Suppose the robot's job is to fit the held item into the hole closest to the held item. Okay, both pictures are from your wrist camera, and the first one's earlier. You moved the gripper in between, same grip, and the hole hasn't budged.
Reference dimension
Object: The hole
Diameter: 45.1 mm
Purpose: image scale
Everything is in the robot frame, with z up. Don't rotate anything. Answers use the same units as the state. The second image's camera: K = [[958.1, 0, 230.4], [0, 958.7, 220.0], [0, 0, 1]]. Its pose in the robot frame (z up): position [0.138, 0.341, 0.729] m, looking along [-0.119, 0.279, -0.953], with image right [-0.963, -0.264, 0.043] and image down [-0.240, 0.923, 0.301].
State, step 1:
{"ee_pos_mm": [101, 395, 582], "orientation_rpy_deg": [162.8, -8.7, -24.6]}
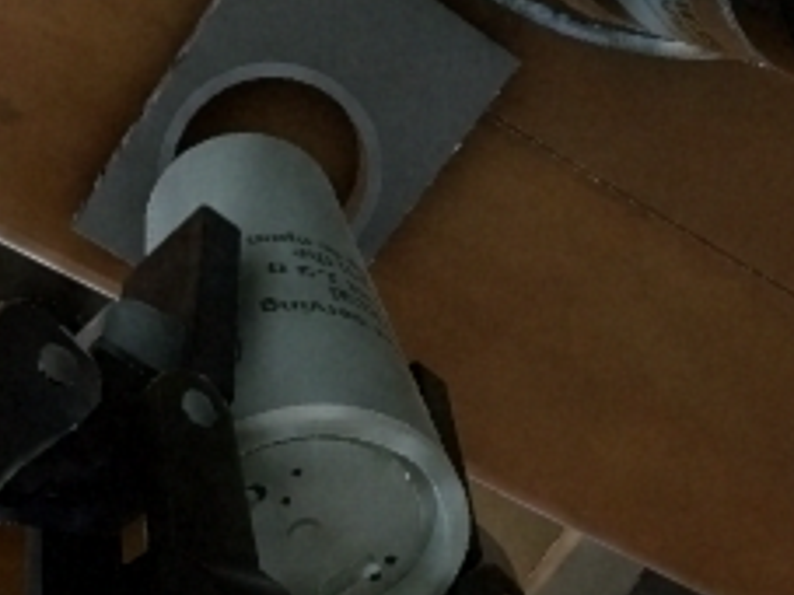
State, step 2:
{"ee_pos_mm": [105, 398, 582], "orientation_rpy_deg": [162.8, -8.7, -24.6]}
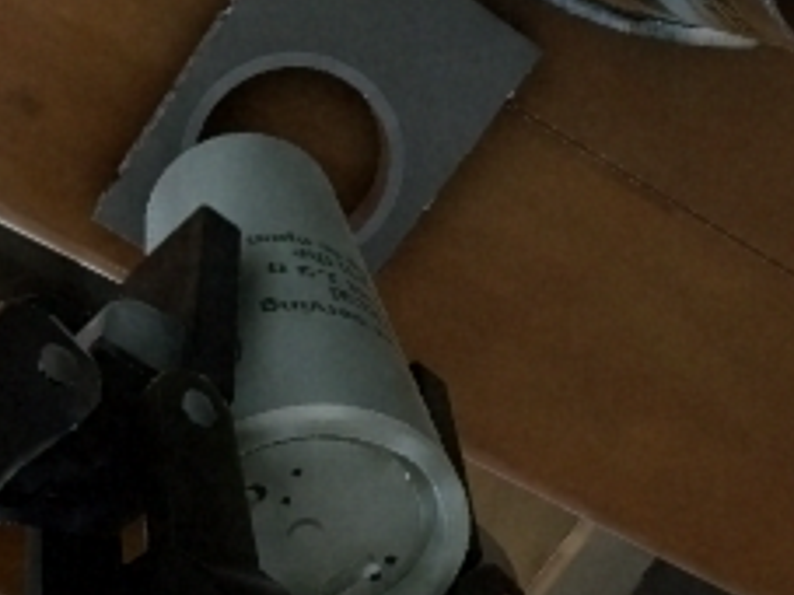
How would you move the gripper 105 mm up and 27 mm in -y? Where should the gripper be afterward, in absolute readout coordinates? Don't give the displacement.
[105, 371, 687]
